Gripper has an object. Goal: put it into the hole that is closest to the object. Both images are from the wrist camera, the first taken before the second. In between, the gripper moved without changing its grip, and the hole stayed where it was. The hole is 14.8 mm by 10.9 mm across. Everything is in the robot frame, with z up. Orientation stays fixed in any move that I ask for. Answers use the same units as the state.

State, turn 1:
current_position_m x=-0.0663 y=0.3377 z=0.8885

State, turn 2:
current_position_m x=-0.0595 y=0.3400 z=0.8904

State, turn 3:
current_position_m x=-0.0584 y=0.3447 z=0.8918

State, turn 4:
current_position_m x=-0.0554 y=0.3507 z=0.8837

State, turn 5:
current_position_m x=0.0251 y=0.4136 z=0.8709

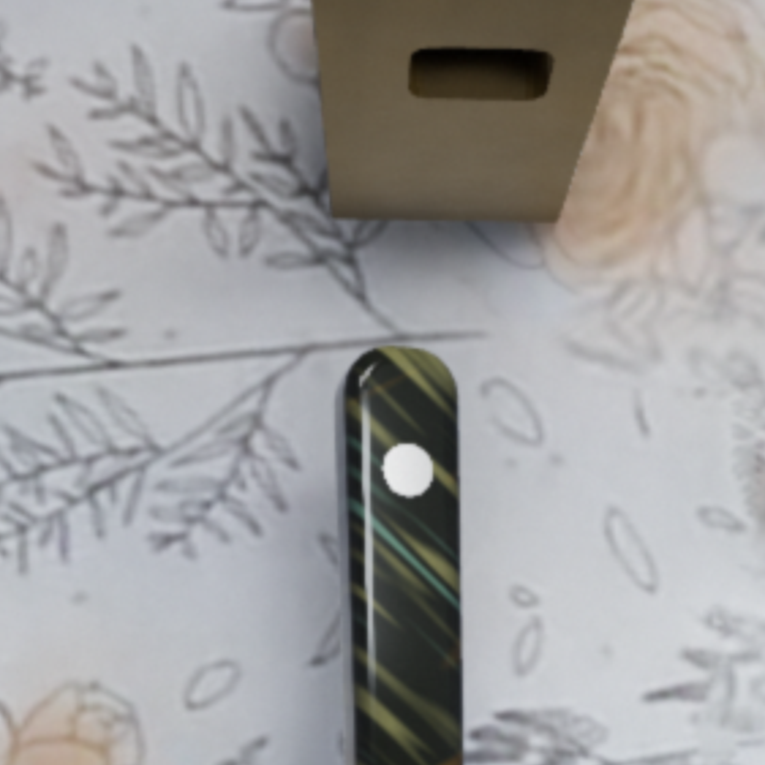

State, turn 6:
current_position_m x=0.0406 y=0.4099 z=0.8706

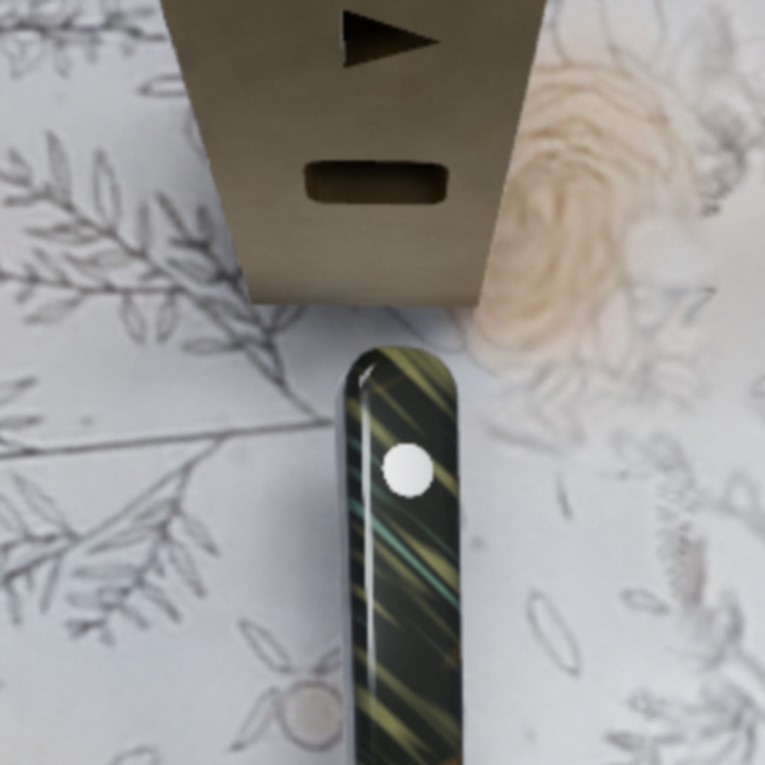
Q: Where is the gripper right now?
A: x=0.0406 y=0.4099 z=0.8706

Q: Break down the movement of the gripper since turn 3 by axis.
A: x=0.0990 y=0.0652 z=-0.0212
